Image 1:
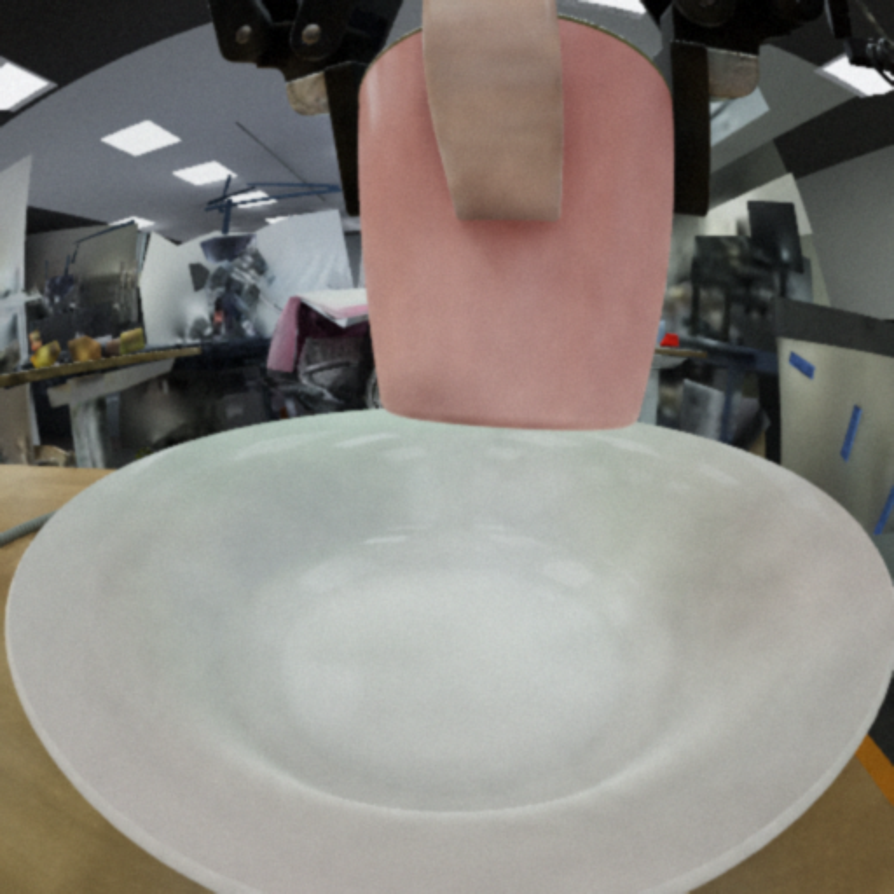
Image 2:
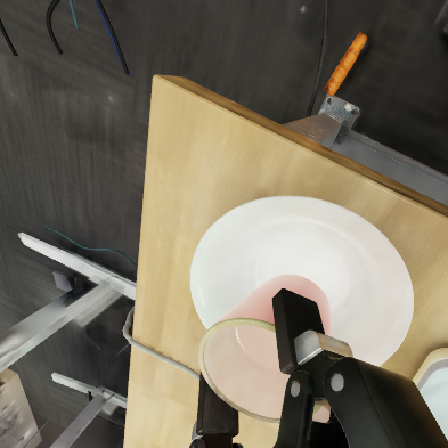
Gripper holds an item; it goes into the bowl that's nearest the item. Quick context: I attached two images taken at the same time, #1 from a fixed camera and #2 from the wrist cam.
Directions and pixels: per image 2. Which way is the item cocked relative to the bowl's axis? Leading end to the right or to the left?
Right
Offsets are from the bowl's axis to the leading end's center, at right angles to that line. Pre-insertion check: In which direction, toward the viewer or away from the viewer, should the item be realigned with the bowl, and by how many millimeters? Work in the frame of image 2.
Away from the viewer, 11.3 mm
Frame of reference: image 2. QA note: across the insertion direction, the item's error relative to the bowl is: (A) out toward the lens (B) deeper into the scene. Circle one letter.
A
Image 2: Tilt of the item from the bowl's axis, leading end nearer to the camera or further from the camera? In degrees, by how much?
Further, 3°
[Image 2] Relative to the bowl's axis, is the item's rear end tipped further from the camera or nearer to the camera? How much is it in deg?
Nearer, 3°
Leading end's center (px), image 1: [509, 415]
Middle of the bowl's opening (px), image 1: [451, 470]
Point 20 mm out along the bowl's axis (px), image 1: [451, 368]
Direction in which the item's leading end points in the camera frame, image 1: [-0.04, 0.99, 0.16]
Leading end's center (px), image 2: [293, 307]
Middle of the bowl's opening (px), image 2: [291, 310]
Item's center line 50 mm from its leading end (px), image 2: [268, 355]
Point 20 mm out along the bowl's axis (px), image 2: [285, 327]
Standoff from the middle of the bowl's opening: 10.8 mm
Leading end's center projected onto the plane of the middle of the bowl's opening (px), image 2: [296, 298]
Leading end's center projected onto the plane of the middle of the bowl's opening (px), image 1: [508, 469]
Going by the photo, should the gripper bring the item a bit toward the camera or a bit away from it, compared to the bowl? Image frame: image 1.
A bit toward the camera, 1.5 mm.
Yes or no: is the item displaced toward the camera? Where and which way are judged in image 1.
No
